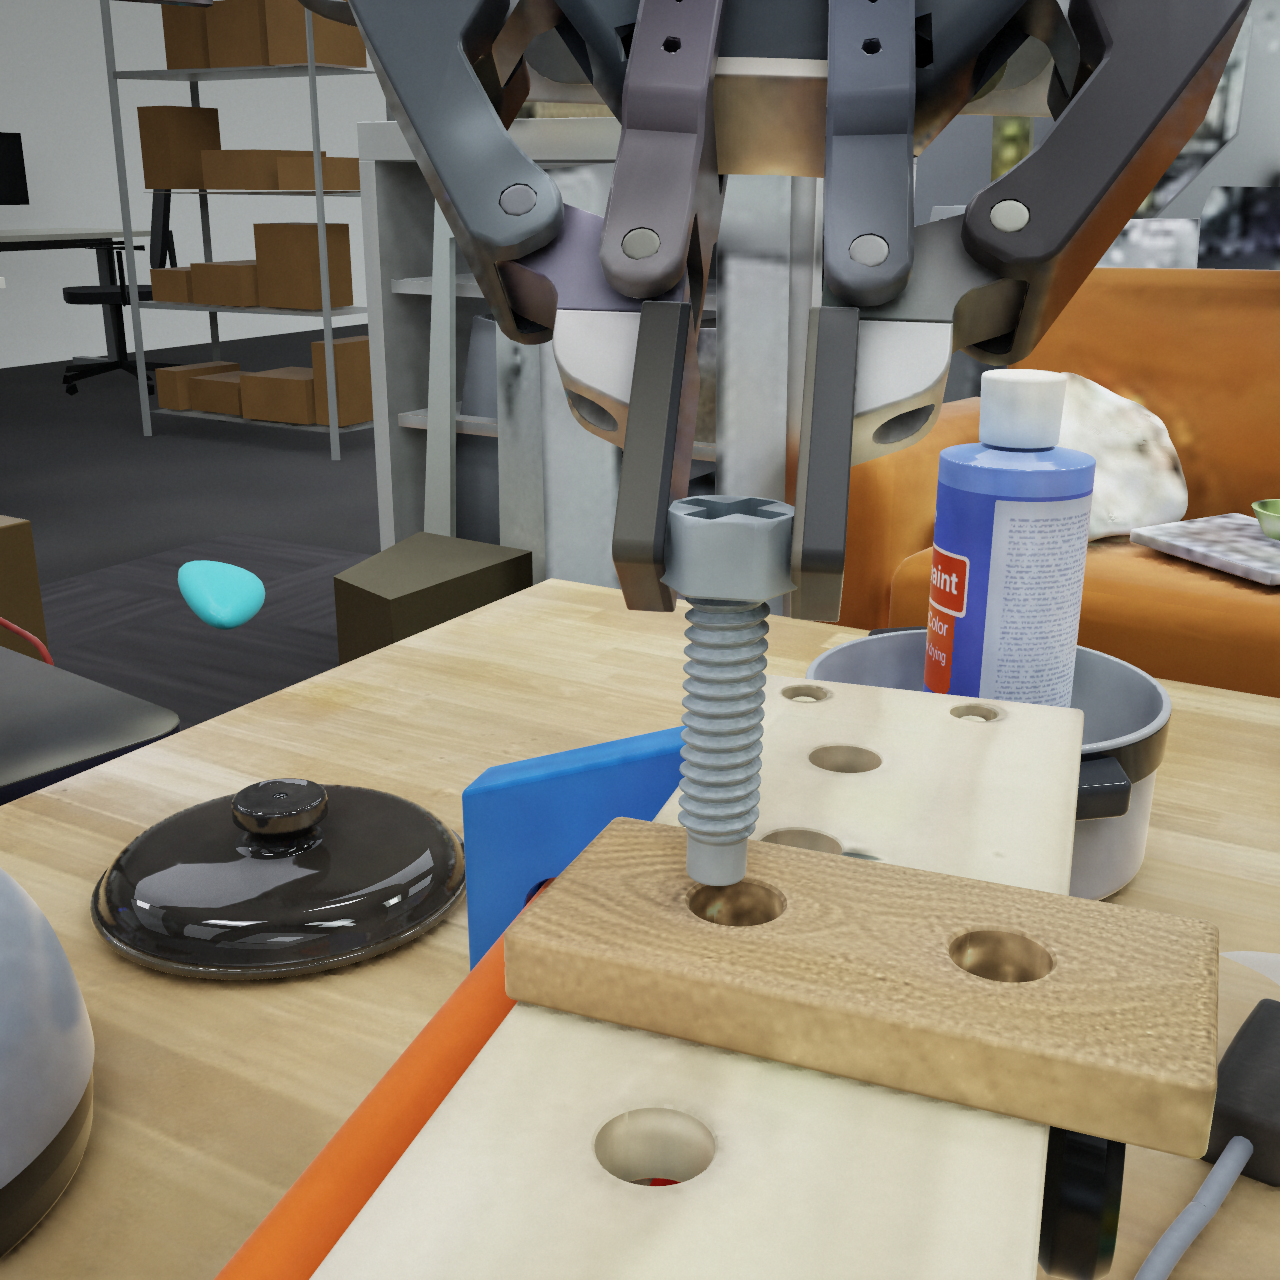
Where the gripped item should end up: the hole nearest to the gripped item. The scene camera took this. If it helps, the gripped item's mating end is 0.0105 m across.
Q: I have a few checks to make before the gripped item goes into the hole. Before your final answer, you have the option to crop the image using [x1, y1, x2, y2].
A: [510, 650, 890, 1030]
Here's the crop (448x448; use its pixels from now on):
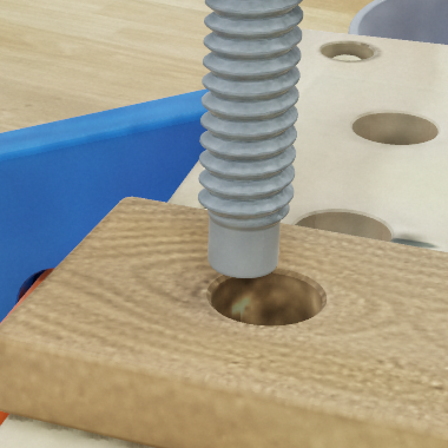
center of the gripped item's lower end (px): (242, 264)
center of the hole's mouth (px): (266, 295)
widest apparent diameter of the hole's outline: 112 px
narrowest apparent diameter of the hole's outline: 54 px
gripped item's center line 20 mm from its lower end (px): (249, 107)
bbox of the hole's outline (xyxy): [210, 269, 322, 324]
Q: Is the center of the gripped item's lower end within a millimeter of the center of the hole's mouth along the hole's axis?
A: no
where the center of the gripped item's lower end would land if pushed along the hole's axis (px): (242, 287)
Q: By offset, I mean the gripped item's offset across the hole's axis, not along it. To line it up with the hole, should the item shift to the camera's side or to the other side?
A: the camera's side
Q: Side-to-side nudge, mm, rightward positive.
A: 2.9 mm
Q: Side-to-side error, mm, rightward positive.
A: -2.9 mm
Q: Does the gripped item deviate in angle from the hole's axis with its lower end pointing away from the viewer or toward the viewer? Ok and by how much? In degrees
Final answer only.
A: 1 degree toward
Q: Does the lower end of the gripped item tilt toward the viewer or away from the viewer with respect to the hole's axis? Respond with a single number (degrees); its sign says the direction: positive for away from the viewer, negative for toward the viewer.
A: -1
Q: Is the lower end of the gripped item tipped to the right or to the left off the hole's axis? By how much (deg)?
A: 1 degree left
